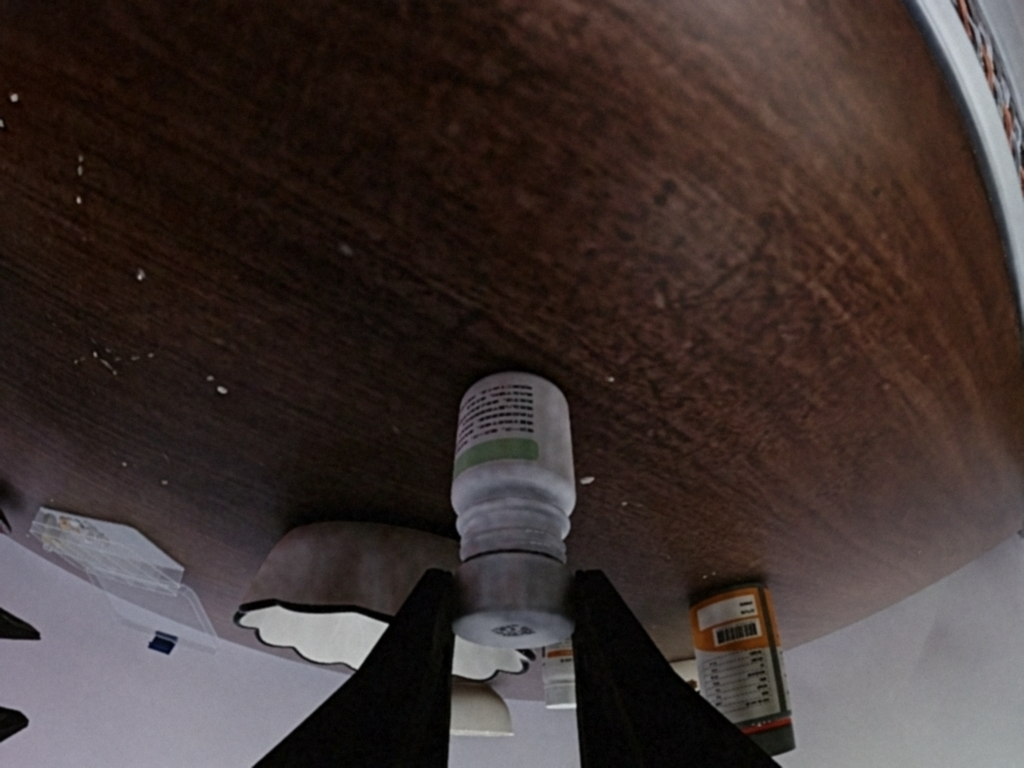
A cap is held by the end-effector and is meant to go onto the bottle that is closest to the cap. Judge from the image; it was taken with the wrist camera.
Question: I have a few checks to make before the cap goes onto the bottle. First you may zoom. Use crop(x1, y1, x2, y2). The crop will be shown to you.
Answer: crop(380, 490, 600, 710)
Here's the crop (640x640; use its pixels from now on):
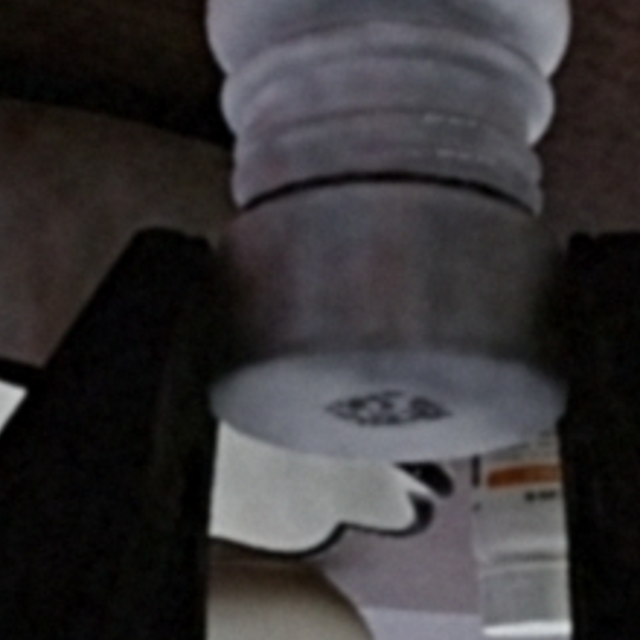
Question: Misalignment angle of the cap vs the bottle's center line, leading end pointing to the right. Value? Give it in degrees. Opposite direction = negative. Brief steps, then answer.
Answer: Leading end at (388, 263)
10 mm back along its center line: (388, 388)
If it were straight, that would be at (387, 392)
The difference has a component of 0.5 px to the right
At about 14.38 px/mm, that's 0.5 / 14.38 = 0.0 mm
Its back end leans asin(0.0 / 10) = 0° that way
Final answer: 0
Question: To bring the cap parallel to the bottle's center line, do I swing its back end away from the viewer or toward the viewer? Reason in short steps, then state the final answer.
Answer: Leading end at (388, 263)
10 mm back along its center line: (388, 388)
If it were straight, that would be at (387, 392)
The difference has a component of 3.3 px toward the viewer
At about 3.66 px/mm, that's 3.3 / 3.66 = 0.9 mm
Its back end leans asin(0.9 / 10) = 5° that way, so its leading end points away from the viewer
Final answer: Away
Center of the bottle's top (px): (386, 240)
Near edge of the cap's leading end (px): (389, 180)
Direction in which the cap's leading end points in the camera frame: [0.00, -0.65, 0.76]
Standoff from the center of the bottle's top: 2.0 mm
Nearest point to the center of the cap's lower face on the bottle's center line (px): (385, 265)
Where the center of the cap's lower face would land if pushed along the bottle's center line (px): (388, 238)
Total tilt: 5°
